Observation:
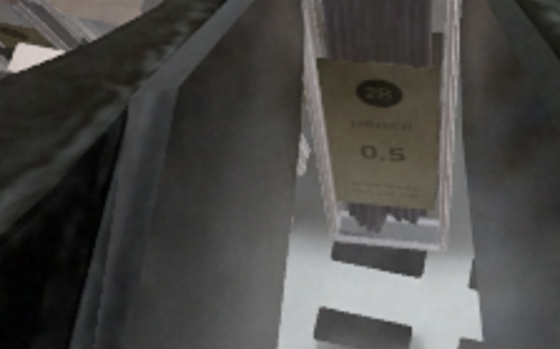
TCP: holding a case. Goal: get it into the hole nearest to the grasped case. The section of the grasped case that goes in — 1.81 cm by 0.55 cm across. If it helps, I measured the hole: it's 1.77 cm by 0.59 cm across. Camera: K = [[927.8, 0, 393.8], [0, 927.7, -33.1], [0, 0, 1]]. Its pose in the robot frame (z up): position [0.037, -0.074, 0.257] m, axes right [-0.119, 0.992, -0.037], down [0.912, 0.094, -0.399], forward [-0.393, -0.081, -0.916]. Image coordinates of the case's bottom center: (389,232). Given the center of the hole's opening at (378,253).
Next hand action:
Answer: Swing the case's rear end 17° down in the image, pivoting on its bottom. Turn it 6° clockwise, as seen from its rear end. Move the case 0.0034 m left. Then slide it straight in.

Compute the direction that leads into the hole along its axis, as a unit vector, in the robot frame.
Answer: [0.00, 0.00, -1.00]

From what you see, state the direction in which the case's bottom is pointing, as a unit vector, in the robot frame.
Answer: [0.29, 0.02, -0.96]

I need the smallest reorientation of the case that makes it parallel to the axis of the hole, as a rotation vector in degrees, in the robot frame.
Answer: [-1, 17, 0]
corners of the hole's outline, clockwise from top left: (336,228), (428,247), (422,279), (329,260)
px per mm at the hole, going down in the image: 5.6

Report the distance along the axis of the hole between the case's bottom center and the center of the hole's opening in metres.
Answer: Unclear from nearly end-on: probably 0.0280 to 0.0470 m. A look from the side would help.
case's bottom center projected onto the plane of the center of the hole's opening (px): (396,255)
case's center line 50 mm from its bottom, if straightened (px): (370,167)
